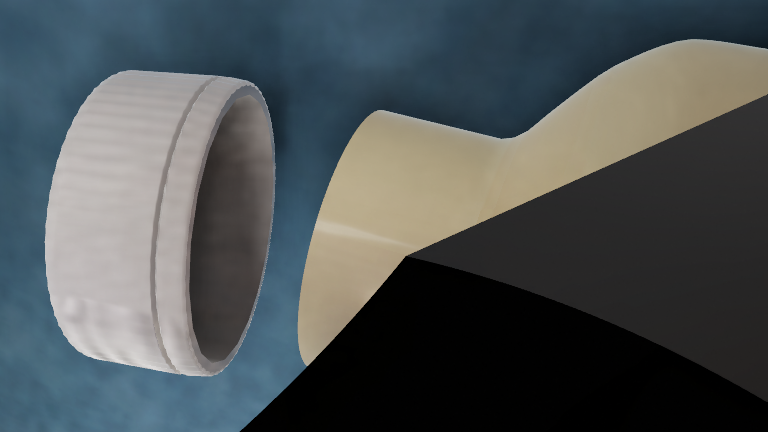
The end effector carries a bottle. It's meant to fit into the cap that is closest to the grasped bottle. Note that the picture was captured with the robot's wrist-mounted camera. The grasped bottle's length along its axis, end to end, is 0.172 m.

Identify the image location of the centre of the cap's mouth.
[236, 229]
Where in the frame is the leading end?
[351, 239]
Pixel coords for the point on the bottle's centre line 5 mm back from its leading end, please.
[387, 249]
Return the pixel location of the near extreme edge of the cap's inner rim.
[192, 223]
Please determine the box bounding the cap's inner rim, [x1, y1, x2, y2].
[188, 95, 273, 362]
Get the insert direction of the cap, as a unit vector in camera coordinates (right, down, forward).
[-0.99, -0.12, 0.12]
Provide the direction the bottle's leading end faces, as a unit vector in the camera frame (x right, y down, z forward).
[-0.94, -0.26, 0.23]
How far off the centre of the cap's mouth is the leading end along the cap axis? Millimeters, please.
16.6 mm
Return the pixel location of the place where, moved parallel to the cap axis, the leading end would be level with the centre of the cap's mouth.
[230, 224]
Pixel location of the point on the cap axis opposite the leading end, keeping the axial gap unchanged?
[355, 243]
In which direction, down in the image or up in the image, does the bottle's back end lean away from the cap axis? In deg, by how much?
8° down
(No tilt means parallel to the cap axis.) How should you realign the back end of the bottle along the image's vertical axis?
Tilt it up
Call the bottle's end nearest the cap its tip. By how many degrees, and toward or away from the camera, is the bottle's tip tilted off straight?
6 degrees, away from the camera.
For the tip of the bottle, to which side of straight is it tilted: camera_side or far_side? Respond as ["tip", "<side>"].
["tip", "far_side"]
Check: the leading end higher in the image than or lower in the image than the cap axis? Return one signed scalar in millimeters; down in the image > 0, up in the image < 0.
-0.5
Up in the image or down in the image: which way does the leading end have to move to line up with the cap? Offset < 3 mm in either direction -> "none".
none
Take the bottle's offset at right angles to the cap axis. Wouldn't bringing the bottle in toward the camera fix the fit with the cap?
No
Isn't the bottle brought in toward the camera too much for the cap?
Yes
